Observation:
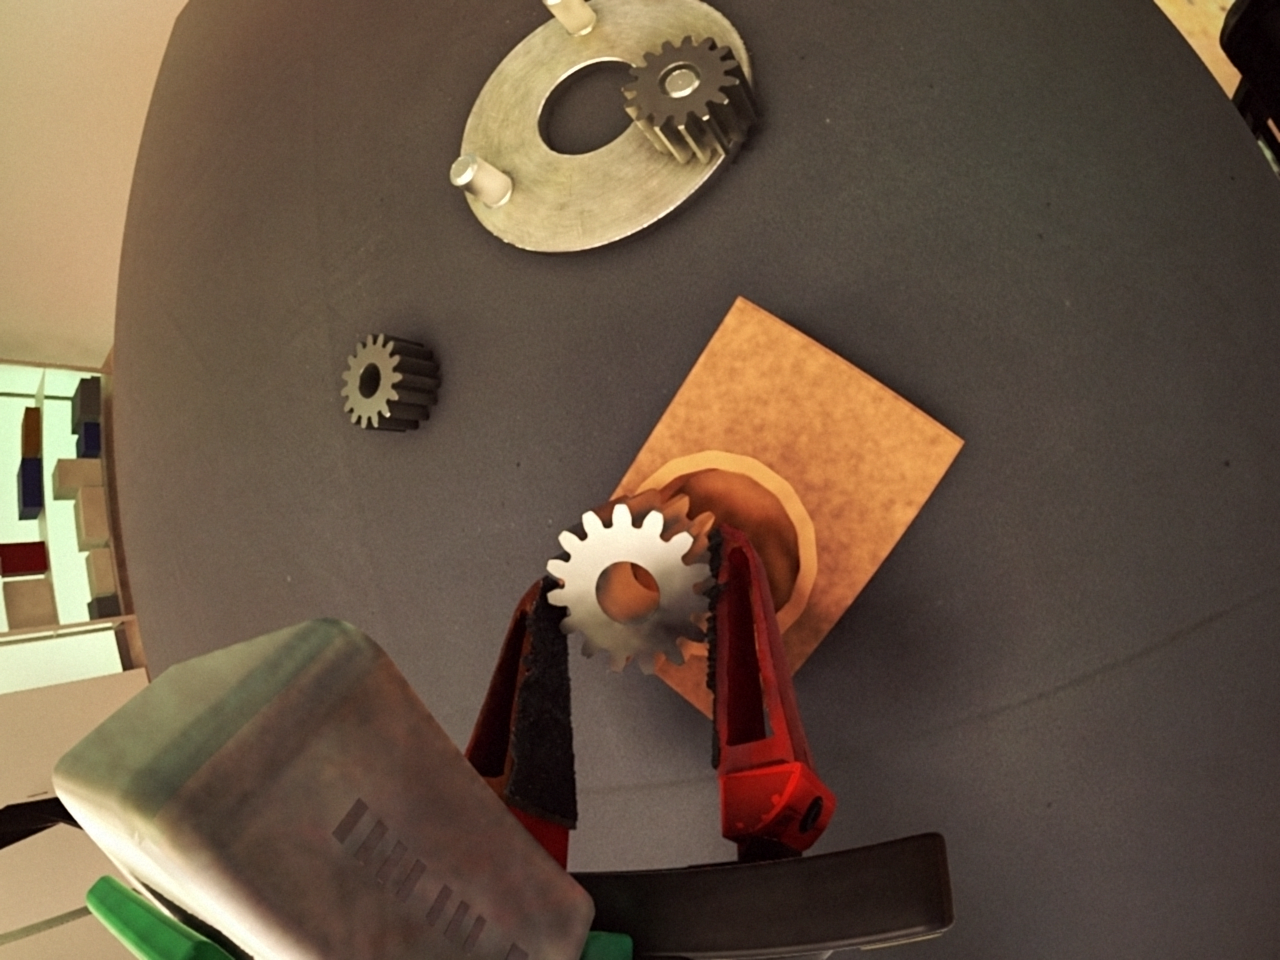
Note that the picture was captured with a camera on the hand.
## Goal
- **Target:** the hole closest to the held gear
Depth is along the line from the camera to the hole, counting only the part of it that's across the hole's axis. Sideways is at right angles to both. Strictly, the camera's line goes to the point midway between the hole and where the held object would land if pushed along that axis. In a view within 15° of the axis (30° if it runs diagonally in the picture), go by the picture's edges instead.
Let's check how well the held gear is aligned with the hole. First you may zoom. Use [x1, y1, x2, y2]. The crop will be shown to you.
[430, 400, 860, 830]
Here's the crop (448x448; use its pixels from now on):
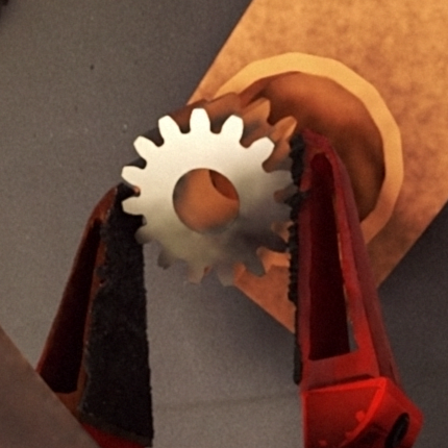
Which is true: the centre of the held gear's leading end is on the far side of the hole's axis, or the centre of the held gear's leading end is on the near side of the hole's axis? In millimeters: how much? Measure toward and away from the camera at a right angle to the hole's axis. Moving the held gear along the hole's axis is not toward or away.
far side, 14 mm
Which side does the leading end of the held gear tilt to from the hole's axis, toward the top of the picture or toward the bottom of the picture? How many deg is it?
up, 8°
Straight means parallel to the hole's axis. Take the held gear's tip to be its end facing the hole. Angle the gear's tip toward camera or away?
toward
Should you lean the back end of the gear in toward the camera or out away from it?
away
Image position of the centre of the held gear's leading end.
(237, 172)
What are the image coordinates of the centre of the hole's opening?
(294, 163)
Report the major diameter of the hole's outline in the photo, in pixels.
182 px
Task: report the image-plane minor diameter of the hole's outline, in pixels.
173 px
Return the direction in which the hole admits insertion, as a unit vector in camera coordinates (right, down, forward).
[0.40, 0.00, 0.92]
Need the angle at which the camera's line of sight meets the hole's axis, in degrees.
18°
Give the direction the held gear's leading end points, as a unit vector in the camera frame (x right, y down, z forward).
[0.31, -0.12, 0.94]
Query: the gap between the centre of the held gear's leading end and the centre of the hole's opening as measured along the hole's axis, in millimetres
5 mm
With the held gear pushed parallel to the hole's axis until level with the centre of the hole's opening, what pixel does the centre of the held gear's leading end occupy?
(244, 169)
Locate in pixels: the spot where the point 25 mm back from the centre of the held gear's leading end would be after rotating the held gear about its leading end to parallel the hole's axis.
(195, 188)
